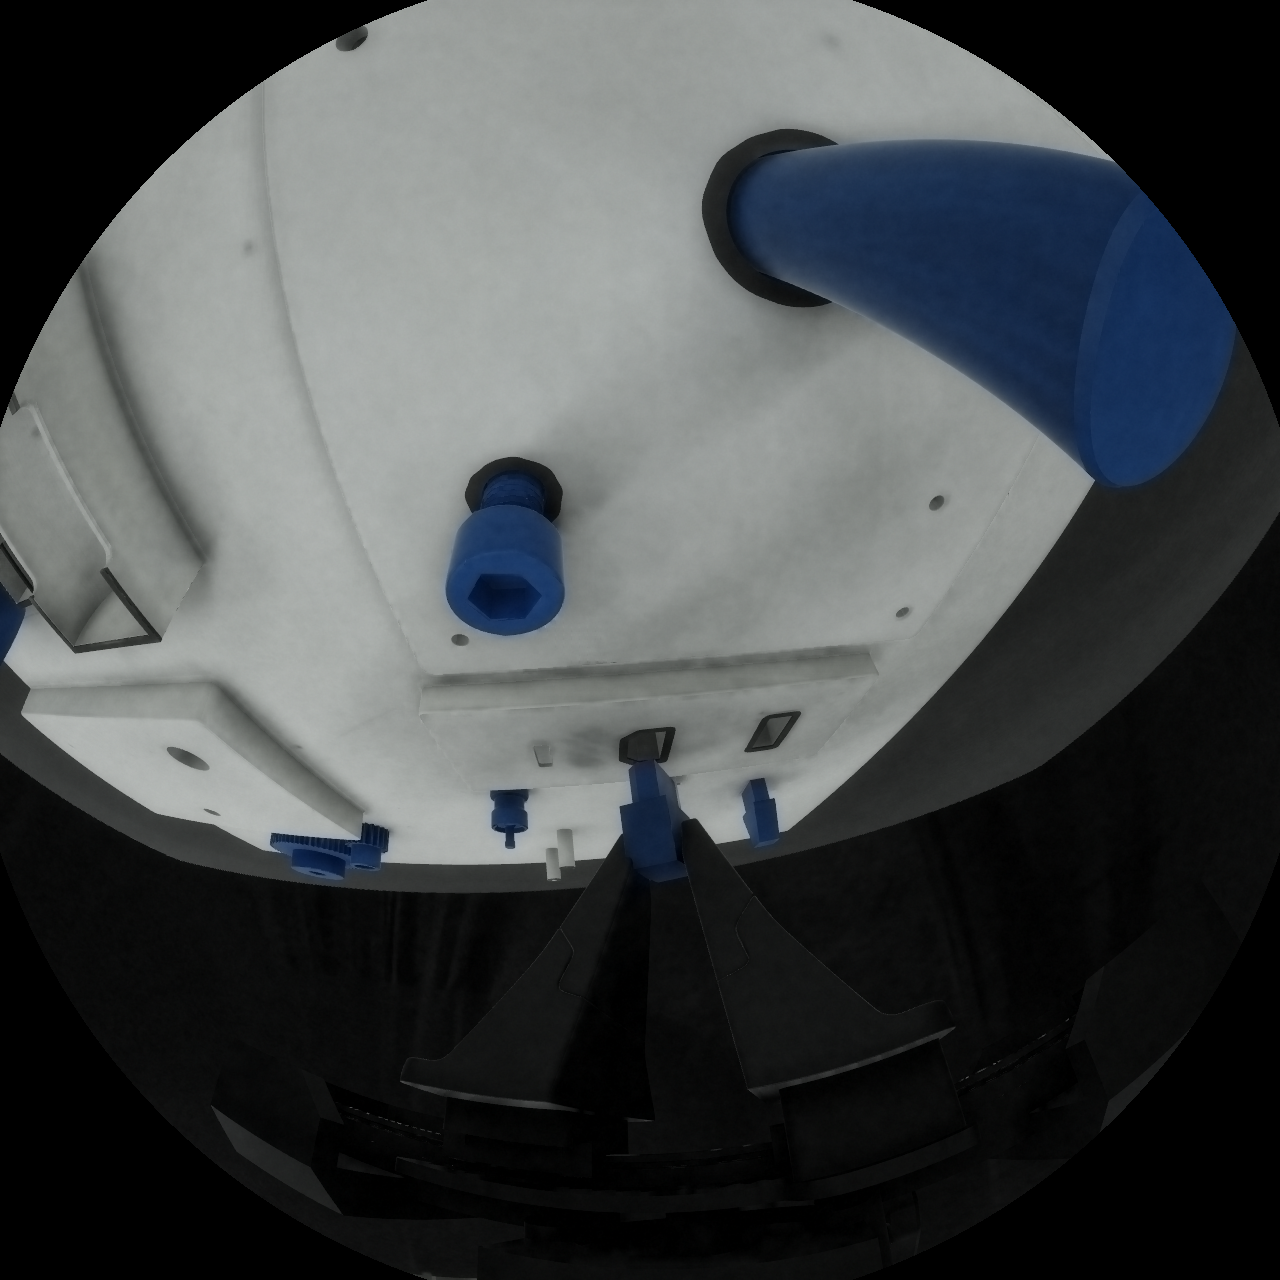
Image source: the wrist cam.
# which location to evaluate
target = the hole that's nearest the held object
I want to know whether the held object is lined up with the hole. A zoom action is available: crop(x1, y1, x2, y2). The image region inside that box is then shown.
crop(580, 690, 780, 890)
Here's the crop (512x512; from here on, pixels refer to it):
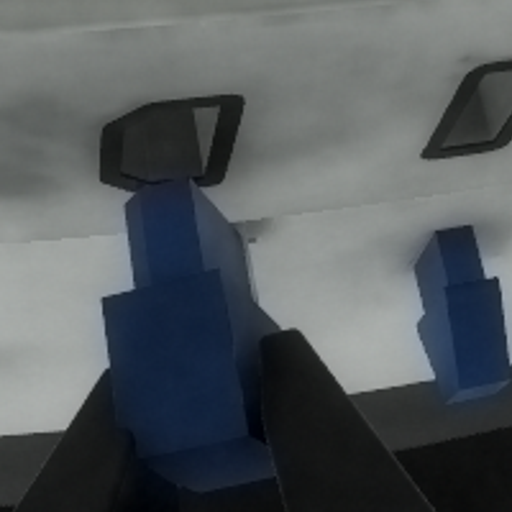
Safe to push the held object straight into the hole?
Not yet. Tilt the held object's back end 3 deg away from the viewer, pivoting on its leading end. Turn it 22 deg clockwise, as seen from its back end. Shift the held object 2 mm toward the viewer. Then push it straight in.
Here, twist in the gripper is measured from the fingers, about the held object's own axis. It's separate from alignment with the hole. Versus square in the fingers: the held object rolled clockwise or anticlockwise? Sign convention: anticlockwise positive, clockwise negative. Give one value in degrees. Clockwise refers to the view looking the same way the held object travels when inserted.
7
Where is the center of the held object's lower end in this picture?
(181,216)
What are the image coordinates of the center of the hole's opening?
(167,149)
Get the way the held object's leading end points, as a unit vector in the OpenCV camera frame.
[-0.13, -0.75, 0.65]
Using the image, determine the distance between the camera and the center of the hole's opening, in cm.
12.7 cm
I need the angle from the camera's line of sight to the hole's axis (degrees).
66
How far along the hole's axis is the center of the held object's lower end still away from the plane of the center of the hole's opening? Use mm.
7 mm
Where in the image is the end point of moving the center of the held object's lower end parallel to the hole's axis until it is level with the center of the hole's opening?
(171,155)
